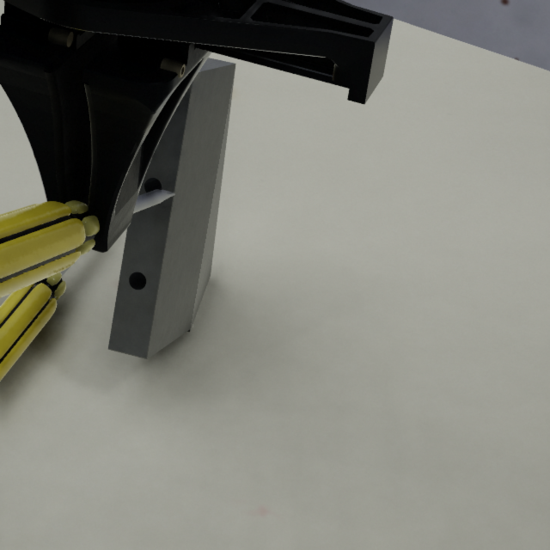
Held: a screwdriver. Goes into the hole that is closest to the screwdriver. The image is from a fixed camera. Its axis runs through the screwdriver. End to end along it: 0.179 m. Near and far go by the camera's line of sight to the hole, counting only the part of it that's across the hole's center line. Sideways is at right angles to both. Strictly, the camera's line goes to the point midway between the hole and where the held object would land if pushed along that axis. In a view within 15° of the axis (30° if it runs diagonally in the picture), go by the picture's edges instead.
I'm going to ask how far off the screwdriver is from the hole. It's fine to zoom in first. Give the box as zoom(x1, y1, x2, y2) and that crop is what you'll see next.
zoom(110, 130, 210, 230)
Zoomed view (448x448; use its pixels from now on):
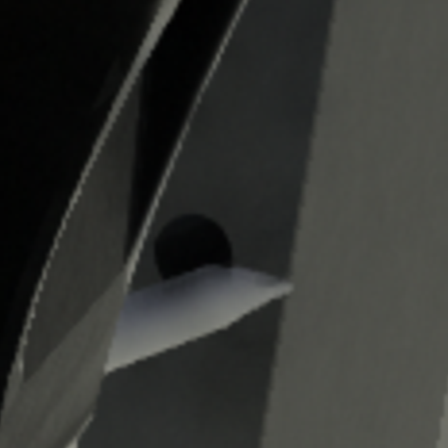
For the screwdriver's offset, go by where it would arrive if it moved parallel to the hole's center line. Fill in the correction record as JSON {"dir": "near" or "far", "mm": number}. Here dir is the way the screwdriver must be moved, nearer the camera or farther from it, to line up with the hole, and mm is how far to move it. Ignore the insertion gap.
{"dir": "far", "mm": 6}
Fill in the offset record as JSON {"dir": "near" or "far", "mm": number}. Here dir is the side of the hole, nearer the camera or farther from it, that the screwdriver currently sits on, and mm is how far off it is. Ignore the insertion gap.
{"dir": "near", "mm": 6}
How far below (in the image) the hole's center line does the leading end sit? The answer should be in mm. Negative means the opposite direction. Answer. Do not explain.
4
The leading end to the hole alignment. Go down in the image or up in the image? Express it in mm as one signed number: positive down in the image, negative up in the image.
-4
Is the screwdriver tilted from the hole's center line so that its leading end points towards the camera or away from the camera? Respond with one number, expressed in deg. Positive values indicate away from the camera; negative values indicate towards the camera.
1
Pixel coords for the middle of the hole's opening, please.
[193, 254]
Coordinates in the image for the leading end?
[262, 279]
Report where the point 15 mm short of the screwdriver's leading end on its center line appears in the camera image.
[201, 301]
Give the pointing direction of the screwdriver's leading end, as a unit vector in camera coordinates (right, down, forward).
[0.25, -0.16, 0.95]
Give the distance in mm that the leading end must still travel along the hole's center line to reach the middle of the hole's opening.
3 mm
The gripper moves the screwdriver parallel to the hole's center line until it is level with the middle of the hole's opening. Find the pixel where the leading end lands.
[273, 274]
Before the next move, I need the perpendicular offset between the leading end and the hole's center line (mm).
7
